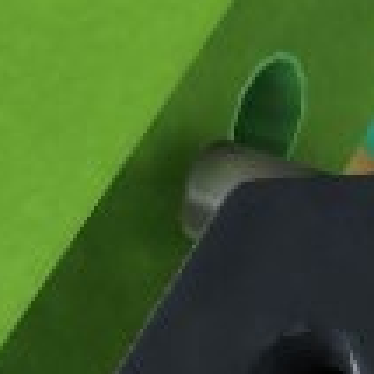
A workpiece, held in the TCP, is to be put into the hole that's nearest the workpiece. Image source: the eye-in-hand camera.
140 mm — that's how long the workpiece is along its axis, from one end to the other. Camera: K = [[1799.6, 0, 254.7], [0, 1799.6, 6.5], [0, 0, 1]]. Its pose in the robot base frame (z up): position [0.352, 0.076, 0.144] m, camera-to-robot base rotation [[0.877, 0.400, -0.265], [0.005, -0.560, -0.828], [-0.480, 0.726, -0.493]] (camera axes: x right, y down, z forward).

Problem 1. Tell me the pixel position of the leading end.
(201, 185)

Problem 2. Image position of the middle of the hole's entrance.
(268, 121)

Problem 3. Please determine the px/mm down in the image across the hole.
11.8

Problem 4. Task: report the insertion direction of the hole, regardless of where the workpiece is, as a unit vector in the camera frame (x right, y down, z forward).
[-0.84, -0.21, 0.50]

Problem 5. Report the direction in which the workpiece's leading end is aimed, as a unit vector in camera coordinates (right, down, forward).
[-0.87, -0.26, 0.42]

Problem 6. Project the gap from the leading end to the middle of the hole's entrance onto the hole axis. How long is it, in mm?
1.1 mm

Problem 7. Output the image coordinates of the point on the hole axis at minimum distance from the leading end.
(279, 124)

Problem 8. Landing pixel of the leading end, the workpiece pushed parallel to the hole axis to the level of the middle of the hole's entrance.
(189, 181)

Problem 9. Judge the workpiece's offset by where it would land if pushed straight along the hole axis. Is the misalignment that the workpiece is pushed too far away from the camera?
No

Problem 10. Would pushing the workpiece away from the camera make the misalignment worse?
No

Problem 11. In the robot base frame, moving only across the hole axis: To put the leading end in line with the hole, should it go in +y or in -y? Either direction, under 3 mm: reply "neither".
-y

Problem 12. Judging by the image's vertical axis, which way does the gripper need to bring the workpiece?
Up

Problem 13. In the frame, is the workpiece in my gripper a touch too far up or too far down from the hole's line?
down

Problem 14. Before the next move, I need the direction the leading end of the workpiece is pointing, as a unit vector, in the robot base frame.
[-0.98, -0.20, 0.03]

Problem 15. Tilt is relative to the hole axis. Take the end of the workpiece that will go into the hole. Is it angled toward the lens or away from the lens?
Toward the lens

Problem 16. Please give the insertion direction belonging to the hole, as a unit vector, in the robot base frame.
[-0.95, -0.30, 0.00]
